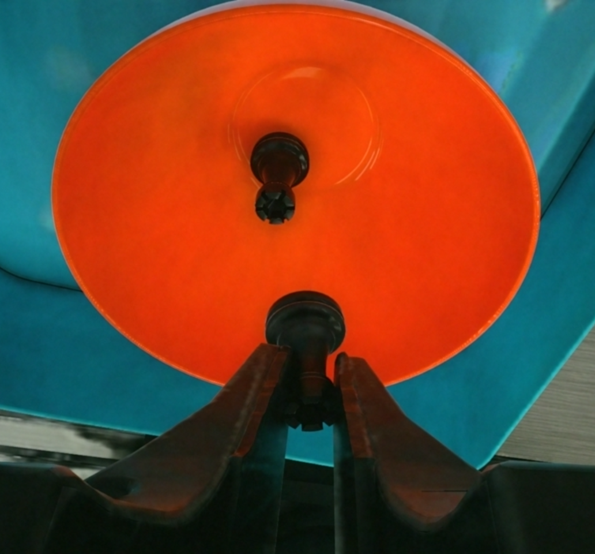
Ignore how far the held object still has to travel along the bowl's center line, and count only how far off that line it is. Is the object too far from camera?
Yes

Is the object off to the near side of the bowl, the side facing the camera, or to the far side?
far

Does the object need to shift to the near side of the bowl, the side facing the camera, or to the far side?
near

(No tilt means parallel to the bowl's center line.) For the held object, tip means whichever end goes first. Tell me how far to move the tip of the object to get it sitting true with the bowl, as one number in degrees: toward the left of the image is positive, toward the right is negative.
-5°

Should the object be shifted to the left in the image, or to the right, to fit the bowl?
It should be shifted to the left.
